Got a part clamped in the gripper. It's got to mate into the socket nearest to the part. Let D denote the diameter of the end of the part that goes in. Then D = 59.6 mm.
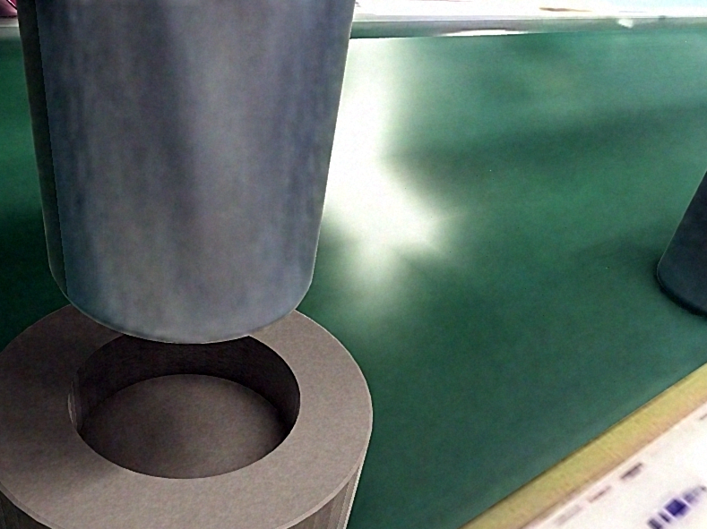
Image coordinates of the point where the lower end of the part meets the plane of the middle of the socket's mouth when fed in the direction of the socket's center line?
(184, 399)
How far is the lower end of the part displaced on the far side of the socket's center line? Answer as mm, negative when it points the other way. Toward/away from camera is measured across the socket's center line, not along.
-3
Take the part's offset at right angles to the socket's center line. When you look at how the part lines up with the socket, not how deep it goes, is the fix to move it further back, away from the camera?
Yes
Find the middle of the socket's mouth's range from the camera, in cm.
21.8 cm
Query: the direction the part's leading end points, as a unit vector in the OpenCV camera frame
[-0.23, 0.75, 0.62]
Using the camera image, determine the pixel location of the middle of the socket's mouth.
(190, 392)
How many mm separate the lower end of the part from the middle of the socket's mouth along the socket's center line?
45 mm
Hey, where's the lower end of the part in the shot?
(188, 268)
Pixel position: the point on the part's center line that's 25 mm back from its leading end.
(190, 177)
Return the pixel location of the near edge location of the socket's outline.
(187, 479)
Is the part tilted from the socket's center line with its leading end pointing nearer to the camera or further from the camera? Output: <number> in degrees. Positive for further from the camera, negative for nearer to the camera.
+1
